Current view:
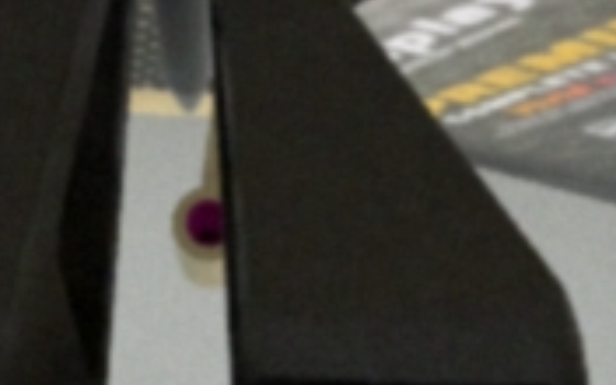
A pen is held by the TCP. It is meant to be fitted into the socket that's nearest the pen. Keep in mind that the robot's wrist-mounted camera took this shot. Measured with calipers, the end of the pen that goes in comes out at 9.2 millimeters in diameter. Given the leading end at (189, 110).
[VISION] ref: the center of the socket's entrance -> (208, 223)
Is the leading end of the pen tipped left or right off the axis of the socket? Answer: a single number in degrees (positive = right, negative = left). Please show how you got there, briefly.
Leading end at (189, 110)
30 mm back along its center line: (185, 50)
If it were straight, that would be at (183, 47)
The difference has a component of 2.3 px right
At about 6.06 px/mm, that's 2.3 / 6.06 = 0.4 mm
Its rear end leans asin(0.4 / 30) = 1° that way, so its leading end points left
So: -1
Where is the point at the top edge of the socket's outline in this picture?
(208, 202)
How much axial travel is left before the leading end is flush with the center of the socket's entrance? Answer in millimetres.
Can't tell exactly from nearly end-on: probably 63 to 95 mm. A look from the side would help.
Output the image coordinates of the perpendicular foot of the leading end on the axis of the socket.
(199, 97)
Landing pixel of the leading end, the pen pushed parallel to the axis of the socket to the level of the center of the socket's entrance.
(201, 233)
